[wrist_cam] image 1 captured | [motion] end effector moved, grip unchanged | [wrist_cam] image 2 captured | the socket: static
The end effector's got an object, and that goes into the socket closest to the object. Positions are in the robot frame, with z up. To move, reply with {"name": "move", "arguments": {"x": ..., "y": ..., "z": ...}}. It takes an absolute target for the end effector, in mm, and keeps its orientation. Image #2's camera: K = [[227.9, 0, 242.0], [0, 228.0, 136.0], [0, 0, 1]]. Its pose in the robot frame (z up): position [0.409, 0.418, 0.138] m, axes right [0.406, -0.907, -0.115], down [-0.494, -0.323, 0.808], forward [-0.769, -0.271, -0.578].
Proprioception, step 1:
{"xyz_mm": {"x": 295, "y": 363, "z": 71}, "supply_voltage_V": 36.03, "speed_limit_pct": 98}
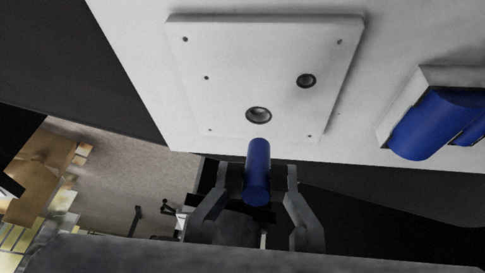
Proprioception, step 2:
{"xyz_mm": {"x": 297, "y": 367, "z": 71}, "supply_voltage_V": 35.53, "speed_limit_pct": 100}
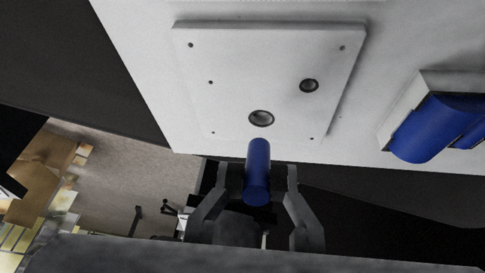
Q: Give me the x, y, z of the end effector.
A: {"x": 297, "y": 367, "z": 71}
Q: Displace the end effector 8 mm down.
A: {"name": "move", "arguments": {"x": 297, "y": 367, "z": 63}}
